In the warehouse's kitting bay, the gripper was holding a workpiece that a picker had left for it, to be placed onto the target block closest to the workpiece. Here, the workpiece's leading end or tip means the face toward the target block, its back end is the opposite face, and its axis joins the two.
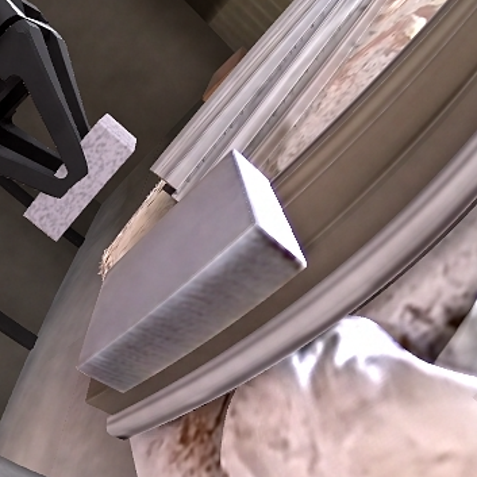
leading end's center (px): [96, 188]

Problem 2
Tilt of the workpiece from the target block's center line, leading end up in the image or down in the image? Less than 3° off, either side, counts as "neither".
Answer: neither
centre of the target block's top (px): [155, 256]

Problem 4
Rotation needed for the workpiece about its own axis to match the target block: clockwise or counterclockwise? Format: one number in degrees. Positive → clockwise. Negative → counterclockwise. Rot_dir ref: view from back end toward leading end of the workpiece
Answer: 11
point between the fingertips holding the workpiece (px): [93, 190]

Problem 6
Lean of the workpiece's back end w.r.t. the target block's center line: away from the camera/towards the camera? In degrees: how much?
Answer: 1° towards

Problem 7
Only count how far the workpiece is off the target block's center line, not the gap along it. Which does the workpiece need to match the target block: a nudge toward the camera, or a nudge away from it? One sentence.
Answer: It needs a nudge toward the camera.

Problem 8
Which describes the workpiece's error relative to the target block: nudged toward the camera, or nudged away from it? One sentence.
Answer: It's nudged away from the camera.
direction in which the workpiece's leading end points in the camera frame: [0.72, 0.64, 0.27]
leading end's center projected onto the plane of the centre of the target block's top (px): [150, 230]
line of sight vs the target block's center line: 71°

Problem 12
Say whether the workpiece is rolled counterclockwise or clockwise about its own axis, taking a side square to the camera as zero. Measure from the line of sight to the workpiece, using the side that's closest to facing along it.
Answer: clockwise
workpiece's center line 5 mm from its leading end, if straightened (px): [88, 182]
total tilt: 1°
